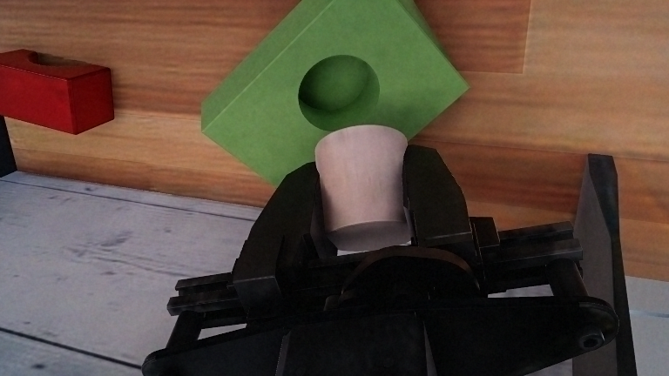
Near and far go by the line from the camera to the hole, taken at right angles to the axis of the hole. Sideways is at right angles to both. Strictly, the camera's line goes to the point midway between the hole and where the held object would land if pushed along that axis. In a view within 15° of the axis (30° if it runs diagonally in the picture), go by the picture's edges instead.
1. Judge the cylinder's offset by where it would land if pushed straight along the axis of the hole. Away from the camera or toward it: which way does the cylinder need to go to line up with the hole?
toward

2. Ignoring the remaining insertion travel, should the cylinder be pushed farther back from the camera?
No.

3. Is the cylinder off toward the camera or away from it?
away

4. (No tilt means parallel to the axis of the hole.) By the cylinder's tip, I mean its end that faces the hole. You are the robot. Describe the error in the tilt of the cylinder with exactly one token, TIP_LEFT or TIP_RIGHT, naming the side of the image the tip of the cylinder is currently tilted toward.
TIP_RIGHT

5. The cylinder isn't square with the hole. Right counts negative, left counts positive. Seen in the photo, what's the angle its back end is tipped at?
17°

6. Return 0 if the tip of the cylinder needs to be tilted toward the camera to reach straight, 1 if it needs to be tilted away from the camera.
1
